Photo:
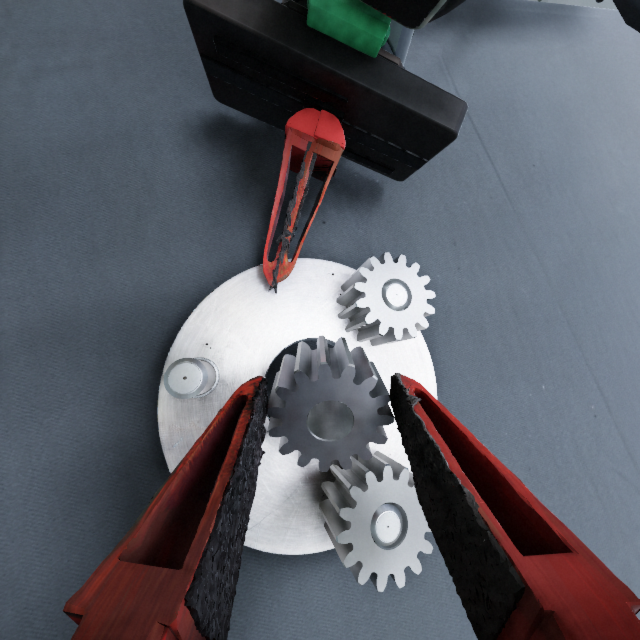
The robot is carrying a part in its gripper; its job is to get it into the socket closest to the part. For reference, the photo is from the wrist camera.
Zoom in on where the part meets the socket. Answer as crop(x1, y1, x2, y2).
crop(210, 260, 410, 460)
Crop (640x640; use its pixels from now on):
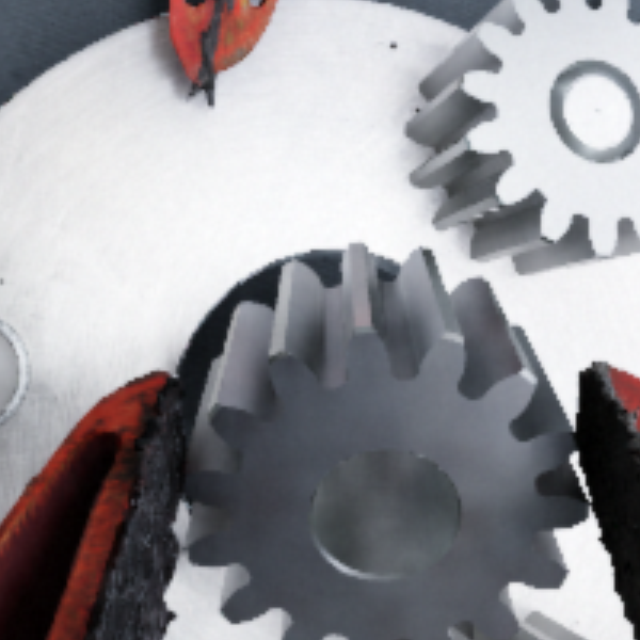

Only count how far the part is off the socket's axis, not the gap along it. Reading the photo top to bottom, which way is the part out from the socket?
Toward the top

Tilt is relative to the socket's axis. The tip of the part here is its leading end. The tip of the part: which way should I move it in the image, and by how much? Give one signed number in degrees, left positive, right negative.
12°

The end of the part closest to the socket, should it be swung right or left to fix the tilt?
It should be swung left.

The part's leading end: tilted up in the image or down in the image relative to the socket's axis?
up

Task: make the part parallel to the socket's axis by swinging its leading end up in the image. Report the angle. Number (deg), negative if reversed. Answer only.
-28

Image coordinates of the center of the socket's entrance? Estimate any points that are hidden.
[340, 416]

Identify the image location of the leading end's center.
[372, 391]

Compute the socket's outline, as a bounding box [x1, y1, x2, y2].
[170, 251, 494, 595]

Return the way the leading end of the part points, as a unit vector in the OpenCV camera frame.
[-0.03, -0.28, 0.96]

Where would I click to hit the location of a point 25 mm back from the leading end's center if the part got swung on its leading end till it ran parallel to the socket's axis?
[440, 399]

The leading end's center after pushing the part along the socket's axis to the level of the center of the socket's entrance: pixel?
[337, 388]
